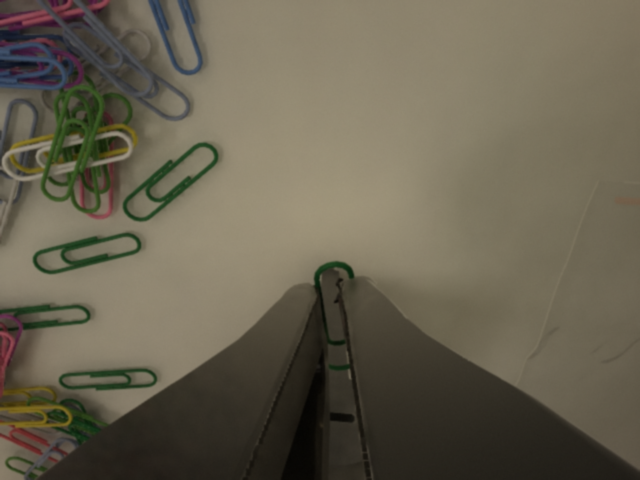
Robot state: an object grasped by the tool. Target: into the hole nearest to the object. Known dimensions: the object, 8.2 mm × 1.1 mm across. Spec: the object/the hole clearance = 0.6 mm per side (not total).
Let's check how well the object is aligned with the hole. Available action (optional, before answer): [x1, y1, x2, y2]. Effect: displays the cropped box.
[190, 220, 430, 460]
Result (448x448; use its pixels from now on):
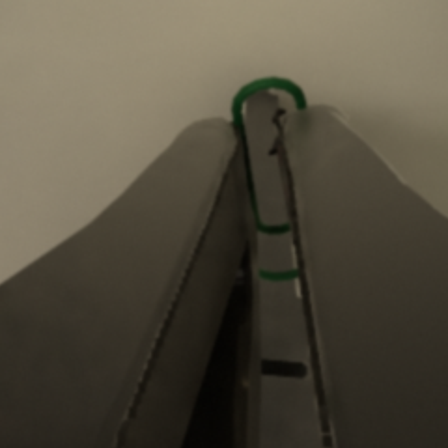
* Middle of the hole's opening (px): (267, 367)
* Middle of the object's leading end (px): (287, 278)
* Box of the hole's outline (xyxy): [226, 355, 307, 378]
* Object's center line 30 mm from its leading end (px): (260, 90)
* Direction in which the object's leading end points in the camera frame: [0.11, 0.71, 0.69]
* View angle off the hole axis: 40°
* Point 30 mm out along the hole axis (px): (309, 171)
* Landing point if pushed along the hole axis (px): (270, 354)
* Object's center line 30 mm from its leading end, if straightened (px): (335, 58)
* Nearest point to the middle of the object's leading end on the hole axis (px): (283, 290)
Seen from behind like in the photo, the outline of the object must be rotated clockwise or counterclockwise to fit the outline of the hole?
clockwise
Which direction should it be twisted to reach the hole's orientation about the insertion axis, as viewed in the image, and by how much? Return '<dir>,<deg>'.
clockwise,8
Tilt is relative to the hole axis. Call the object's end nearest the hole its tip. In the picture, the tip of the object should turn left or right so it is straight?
left
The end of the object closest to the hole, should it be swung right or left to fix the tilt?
It should be swung left.
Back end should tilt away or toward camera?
away
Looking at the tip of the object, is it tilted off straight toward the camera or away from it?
Away
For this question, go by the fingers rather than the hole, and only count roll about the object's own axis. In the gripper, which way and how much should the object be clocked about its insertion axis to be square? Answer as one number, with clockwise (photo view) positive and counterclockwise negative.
6°
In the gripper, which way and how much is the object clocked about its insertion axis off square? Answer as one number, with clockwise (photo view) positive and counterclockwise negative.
-6°
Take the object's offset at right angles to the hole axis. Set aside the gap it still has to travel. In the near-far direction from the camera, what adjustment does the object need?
Move it nearer the camera.
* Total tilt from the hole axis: 16°
